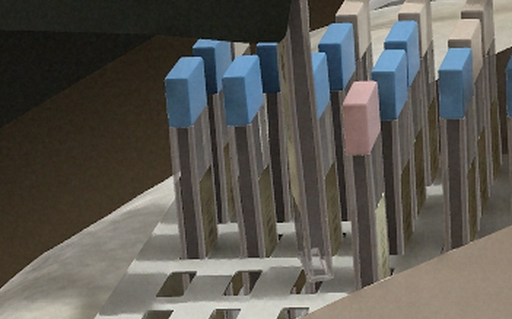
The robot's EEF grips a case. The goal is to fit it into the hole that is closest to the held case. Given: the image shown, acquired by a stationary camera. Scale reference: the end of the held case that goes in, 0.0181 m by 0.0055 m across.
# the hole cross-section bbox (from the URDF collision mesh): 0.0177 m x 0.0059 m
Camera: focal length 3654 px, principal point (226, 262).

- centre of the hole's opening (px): (309, 281)
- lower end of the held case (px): (315, 267)
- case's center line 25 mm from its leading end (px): (304, 153)
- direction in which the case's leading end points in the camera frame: [0.10, 0.94, 0.34]
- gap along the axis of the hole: 3.6 mm
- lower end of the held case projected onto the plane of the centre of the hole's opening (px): (316, 283)
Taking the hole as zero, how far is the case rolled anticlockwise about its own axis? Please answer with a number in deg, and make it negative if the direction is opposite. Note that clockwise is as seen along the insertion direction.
16
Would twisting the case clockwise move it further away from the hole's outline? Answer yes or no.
No
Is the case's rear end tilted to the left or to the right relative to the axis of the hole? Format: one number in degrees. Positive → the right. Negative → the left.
-1
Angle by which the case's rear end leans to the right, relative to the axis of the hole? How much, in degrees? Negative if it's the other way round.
-1
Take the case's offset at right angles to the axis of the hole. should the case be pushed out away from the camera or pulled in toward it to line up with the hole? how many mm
pushed out away from the camera, 1.8 mm
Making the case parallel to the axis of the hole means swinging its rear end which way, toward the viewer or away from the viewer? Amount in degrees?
away, 3°
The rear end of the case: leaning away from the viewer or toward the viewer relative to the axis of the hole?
toward
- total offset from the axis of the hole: 2.4 mm
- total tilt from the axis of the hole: 3°
